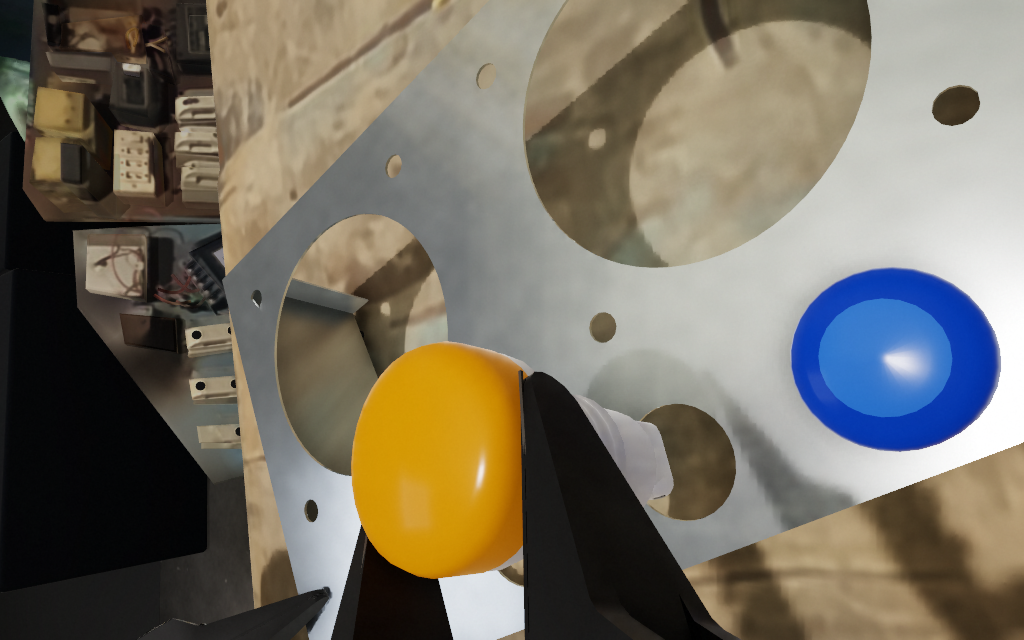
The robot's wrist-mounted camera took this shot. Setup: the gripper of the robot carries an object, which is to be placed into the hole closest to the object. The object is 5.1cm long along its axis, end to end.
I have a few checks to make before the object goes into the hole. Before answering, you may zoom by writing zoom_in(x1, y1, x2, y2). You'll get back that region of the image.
zoom_in(420, 180, 880, 640)
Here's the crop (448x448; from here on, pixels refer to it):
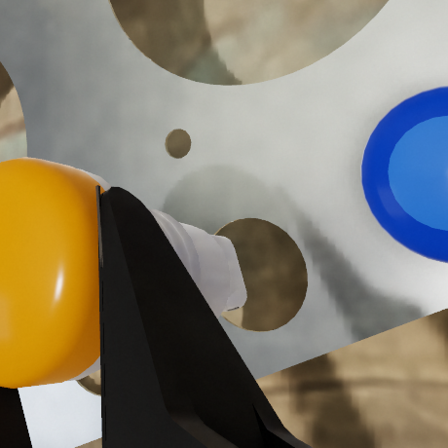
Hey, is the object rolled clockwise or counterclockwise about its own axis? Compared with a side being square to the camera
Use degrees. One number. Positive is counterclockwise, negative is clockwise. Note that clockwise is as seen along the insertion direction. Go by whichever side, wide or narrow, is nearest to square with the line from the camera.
19
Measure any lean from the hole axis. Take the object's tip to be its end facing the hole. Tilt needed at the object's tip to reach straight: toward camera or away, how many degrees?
Away, 2°
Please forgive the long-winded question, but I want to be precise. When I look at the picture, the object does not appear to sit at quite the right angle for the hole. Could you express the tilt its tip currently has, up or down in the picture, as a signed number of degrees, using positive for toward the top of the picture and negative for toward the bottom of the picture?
-8°
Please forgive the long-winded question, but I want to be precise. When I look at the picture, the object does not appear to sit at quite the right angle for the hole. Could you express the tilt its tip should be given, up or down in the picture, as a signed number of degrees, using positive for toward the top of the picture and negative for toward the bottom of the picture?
+8°
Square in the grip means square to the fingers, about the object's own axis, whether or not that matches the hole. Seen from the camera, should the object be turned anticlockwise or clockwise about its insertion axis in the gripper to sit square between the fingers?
Anticlockwise
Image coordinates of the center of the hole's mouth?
(252, 274)
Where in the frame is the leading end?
(209, 281)
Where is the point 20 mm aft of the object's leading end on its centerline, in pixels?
(140, 276)
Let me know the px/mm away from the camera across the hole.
4.8
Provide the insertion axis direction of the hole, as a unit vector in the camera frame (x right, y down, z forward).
[0.60, 0.08, 0.79]
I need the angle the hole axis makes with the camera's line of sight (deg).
24
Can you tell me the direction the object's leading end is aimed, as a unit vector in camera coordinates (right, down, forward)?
[0.65, 0.19, 0.74]
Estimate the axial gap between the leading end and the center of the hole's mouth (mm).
17.2
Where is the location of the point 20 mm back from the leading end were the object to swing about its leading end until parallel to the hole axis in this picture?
(147, 294)
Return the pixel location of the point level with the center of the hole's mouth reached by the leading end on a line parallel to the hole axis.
(250, 272)
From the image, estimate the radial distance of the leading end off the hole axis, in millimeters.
0.5
